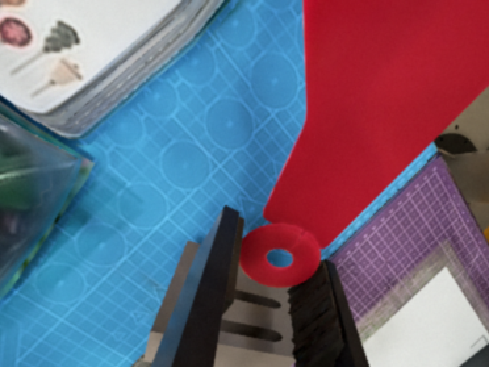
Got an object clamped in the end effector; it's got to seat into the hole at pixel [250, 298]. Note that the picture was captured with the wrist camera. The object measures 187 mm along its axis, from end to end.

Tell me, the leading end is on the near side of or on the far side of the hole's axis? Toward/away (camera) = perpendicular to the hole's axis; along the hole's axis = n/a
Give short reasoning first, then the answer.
Leading end at (264, 284), hole at (250, 298)
Gap along the axis ≈ 28.0 mm
Pushed straight in, it lands at (245, 316)
Its miss has a component of 18.3 px to the near side
Scale that way ≈ 1.34 px/mm
Offset = 18.3 / 1.34 = 13.7 mm
So: Near side
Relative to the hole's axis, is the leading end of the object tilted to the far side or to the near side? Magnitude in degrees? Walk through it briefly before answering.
If it were straight, the object would be seen about 46° from end-on
It's seen about 49° from end-on
Its back end leans 49 - 46 = 3° to the far side, so its leading end points to the near side
So: 3° to the near side
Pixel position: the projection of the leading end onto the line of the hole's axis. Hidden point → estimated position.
(268, 267)
